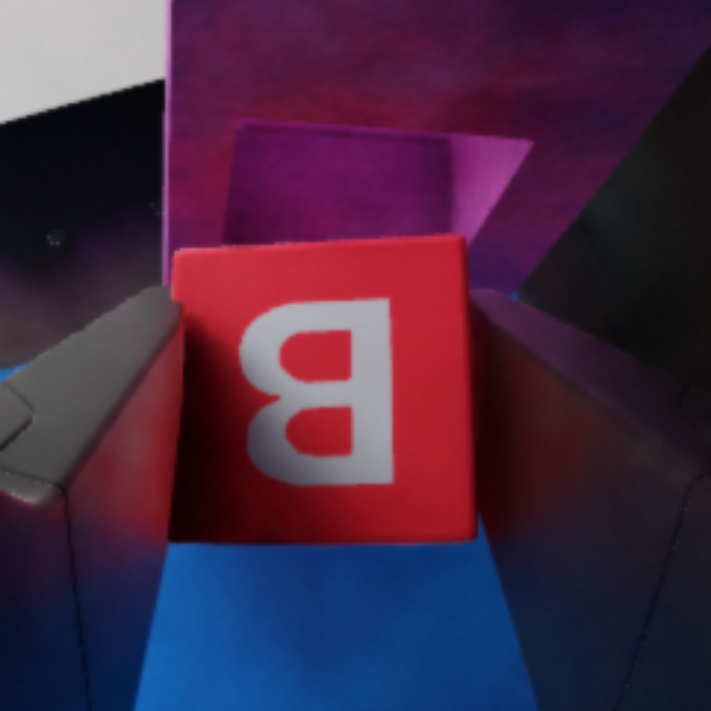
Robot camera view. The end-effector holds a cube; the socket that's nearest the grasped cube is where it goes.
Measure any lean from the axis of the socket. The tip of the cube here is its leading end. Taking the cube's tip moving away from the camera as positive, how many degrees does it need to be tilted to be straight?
7°
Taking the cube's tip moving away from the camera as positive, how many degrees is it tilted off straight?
-7°
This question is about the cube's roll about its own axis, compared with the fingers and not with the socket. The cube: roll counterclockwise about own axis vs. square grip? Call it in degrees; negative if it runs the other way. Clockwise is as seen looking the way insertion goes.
13
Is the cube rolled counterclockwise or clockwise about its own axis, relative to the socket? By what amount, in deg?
16 degrees counterclockwise
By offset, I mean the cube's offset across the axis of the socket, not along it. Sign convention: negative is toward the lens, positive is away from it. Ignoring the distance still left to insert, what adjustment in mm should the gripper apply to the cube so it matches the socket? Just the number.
-1.5
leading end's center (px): (334, 279)
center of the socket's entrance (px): (363, 199)
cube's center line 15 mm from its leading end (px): (336, 410)
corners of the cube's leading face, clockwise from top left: (171, 247), (466, 231), (465, 304), (234, 315)
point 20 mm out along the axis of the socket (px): (367, 363)
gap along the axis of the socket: 9.4 mm
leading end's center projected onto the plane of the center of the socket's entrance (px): (333, 206)
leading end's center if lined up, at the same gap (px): (365, 273)
